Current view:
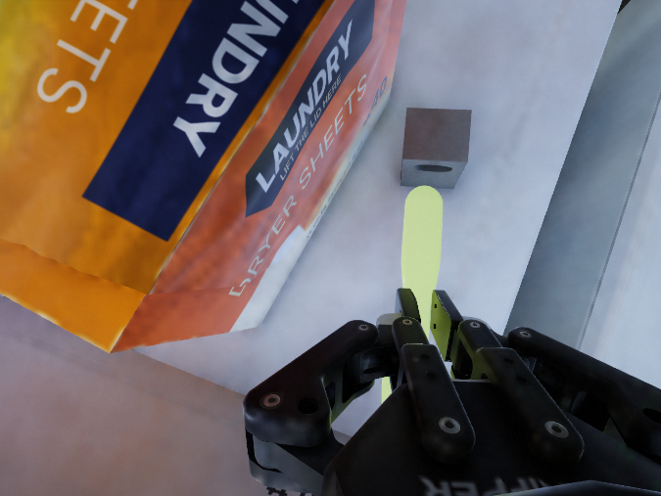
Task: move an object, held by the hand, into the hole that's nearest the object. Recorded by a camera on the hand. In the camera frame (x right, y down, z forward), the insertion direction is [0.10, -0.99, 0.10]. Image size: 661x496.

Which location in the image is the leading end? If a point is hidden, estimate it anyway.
(425, 186)
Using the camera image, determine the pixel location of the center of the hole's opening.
(432, 168)
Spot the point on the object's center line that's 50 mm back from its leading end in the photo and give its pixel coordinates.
(418, 270)
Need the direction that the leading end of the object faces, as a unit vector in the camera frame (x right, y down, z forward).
[0.10, -0.99, 0.10]
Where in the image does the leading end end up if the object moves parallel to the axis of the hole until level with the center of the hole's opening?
(426, 166)
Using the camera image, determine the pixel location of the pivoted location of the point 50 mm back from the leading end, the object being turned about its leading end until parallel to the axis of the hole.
(418, 270)
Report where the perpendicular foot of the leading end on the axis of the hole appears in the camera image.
(430, 187)
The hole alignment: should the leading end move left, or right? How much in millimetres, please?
Right, 3 mm
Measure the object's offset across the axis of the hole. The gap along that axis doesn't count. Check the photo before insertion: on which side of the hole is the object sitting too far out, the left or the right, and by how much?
The left, 3 mm
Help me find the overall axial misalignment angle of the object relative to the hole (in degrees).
0°
